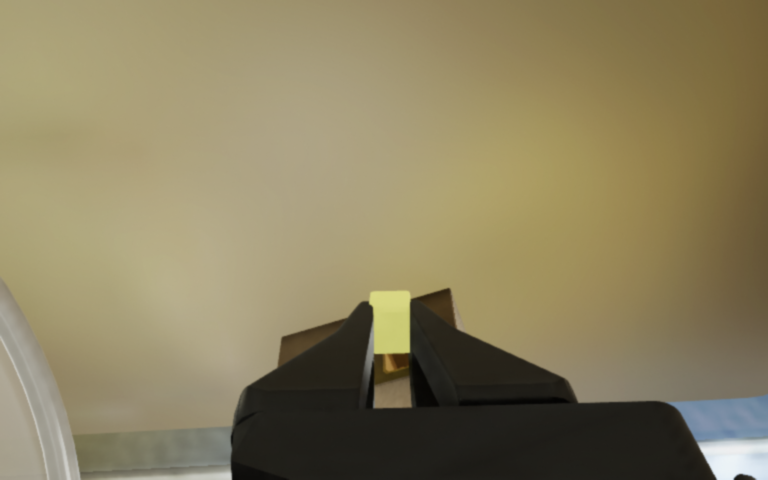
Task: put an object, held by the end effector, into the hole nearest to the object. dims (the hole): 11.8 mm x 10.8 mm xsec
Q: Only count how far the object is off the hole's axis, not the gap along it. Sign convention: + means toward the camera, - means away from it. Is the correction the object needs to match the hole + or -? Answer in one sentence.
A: The correction is -.
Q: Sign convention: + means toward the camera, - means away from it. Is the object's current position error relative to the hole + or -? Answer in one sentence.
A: The error is +.
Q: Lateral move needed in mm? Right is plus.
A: 2.7 mm
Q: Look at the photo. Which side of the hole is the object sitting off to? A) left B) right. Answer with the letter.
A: A
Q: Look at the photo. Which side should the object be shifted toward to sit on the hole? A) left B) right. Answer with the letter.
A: B
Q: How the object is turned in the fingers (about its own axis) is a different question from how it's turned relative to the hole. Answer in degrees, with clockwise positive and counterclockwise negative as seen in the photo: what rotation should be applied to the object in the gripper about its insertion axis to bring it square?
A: -4°
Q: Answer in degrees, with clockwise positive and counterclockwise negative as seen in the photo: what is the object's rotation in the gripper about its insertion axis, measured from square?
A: +4°
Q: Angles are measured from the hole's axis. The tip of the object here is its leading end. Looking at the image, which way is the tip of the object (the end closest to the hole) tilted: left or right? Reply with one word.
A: left
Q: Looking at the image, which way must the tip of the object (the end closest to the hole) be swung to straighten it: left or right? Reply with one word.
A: right
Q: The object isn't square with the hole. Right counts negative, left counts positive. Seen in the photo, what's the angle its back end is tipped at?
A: -16°
